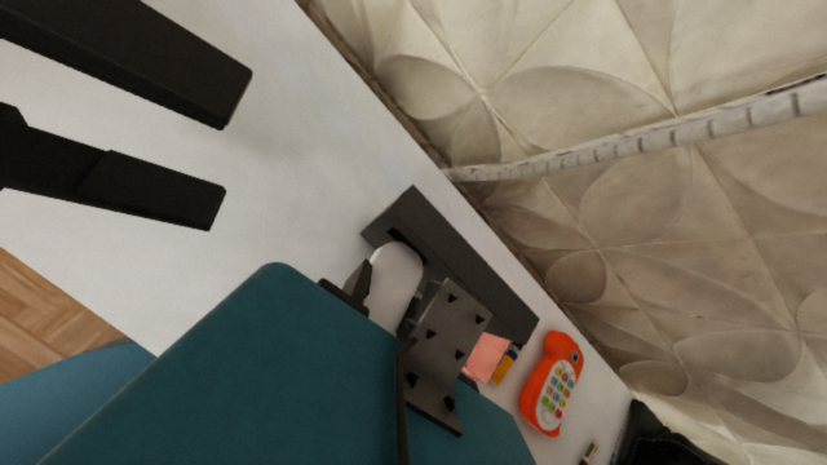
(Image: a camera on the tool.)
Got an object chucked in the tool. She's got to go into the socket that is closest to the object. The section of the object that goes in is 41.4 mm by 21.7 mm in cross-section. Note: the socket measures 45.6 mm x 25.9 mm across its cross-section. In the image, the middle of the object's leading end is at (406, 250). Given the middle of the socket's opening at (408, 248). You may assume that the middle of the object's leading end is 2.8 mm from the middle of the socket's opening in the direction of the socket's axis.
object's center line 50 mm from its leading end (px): (377, 302)
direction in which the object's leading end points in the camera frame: [0.42, -0.74, 0.53]
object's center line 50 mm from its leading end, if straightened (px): (365, 296)
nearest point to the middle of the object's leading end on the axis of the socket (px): (406, 250)
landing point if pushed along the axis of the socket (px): (408, 247)
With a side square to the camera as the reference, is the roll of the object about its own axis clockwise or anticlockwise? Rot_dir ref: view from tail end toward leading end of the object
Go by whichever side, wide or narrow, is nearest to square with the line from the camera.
clockwise
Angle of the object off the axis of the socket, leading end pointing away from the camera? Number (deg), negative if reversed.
11
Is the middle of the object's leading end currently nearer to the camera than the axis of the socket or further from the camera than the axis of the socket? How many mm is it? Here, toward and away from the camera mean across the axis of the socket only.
Hard to tell from this view: somewhere between 11.0 mm nearer and 4.0 mm further. I'd look again from closer, or from another side.
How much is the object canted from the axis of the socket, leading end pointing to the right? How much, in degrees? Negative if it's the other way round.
-11
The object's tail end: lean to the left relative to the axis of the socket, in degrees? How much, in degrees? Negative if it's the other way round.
-11
